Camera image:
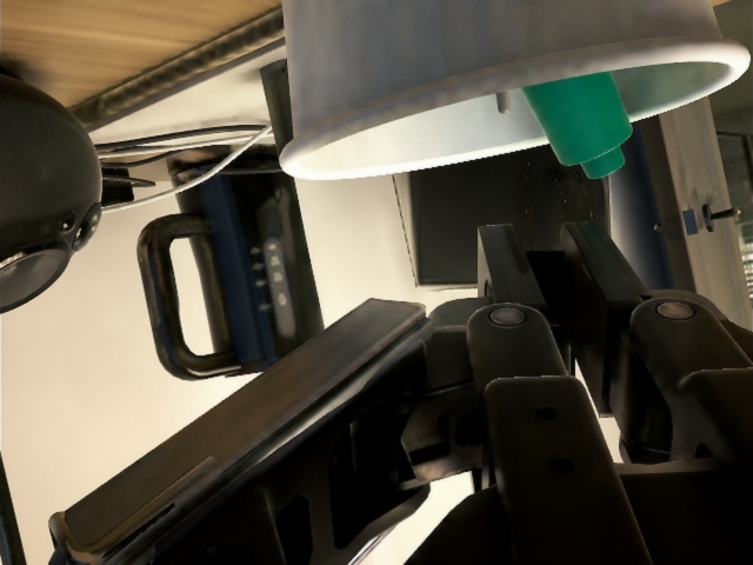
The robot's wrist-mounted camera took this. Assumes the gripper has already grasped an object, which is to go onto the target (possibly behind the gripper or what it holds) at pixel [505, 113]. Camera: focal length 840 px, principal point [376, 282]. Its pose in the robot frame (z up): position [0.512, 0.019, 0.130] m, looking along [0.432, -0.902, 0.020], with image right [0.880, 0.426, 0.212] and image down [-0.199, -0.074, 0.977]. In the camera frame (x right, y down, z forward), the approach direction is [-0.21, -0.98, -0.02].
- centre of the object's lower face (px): [536, 251]
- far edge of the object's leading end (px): [536, 250]
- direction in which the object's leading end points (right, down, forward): [-0.04, -1.00, -0.05]
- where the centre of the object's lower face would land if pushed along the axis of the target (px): [506, 111]
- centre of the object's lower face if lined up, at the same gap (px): [534, 251]
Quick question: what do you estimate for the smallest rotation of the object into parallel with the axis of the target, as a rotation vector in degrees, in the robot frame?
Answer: [-6, 8, 0]
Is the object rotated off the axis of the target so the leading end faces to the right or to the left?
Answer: right
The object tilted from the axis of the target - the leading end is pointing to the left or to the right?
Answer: right
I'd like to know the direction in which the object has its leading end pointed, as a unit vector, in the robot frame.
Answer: [0.14, 0.10, -0.98]
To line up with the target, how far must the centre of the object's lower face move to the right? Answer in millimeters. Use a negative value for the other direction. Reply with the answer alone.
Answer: -0.3
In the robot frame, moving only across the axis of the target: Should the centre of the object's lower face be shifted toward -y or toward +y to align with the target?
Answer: -y
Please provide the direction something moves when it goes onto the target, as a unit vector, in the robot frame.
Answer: [0.00, 0.00, -1.00]
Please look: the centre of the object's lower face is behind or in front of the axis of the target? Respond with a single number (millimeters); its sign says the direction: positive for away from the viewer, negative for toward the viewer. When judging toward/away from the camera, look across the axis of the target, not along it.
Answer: -2.7
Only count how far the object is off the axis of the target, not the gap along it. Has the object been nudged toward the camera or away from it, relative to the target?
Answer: Toward it
